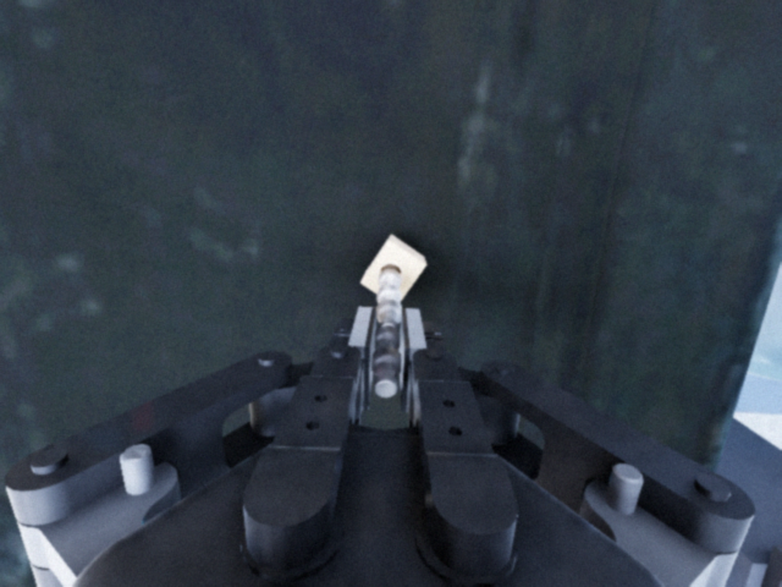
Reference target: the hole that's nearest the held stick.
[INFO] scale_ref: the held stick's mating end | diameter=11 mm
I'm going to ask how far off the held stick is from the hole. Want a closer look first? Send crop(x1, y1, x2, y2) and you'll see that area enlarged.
crop(350, 240, 480, 370)
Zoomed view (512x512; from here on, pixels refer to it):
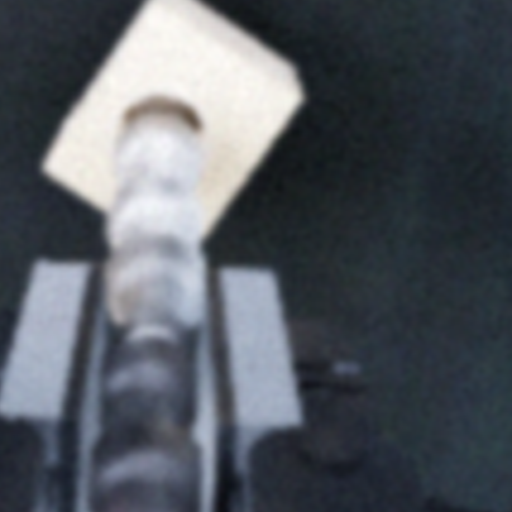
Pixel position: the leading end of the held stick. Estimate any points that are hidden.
(158, 152)
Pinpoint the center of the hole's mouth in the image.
(160, 141)
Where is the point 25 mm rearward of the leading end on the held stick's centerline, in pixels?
(154, 254)
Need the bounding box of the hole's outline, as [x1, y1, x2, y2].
[113, 95, 206, 186]
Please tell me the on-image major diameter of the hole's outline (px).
93 px
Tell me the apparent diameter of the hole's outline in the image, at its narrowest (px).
91 px
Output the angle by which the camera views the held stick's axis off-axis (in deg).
26°
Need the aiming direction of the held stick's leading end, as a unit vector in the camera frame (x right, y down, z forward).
[0.02, -0.48, 0.88]
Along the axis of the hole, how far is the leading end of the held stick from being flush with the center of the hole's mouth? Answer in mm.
Unclear from nearly end-on: probably 2 to 23 mm. A look from the side would help.
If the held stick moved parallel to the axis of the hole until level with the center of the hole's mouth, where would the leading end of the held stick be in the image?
(159, 145)
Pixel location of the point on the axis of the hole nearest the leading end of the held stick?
(158, 148)
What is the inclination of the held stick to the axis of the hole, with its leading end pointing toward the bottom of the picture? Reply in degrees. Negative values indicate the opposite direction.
-15
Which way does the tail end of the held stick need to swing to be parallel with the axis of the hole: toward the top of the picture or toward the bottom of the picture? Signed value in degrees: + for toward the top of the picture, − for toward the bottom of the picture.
15
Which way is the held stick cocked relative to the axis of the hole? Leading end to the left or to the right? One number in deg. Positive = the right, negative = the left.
-1
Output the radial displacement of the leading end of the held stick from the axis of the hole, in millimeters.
0.5 mm
